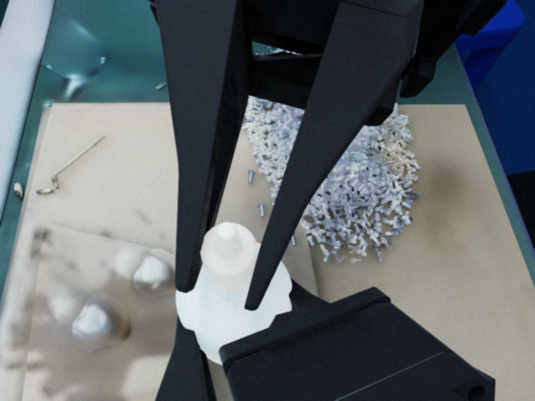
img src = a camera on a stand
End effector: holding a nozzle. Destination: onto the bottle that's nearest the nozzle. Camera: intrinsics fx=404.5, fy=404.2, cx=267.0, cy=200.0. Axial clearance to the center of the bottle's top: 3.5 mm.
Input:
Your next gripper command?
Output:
Tilt the nozzle's top 6° further from the camera, pivoting on its lower end. Move the nozzle 1 mm to the right and 2 mm nearer to the camera. Then guide it straight on.
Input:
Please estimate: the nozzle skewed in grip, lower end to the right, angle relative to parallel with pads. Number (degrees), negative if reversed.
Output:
0
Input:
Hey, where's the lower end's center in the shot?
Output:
x=230, y=264
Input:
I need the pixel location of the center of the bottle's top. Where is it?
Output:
x=235, y=273
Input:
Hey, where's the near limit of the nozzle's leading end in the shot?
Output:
x=231, y=291
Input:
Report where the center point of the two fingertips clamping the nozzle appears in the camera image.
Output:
x=217, y=298
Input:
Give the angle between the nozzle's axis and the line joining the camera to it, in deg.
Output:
12
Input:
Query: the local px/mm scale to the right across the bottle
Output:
3.0
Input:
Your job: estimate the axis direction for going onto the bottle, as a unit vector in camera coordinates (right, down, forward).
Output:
[-0.07, 0.45, 0.89]
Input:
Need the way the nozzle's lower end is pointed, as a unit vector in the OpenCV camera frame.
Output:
[-0.08, 0.36, 0.93]
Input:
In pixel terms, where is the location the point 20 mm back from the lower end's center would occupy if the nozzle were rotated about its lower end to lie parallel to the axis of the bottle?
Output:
x=229, y=242
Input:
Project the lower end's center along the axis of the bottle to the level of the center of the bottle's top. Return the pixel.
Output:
x=230, y=267
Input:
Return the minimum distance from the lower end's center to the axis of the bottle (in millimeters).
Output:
2
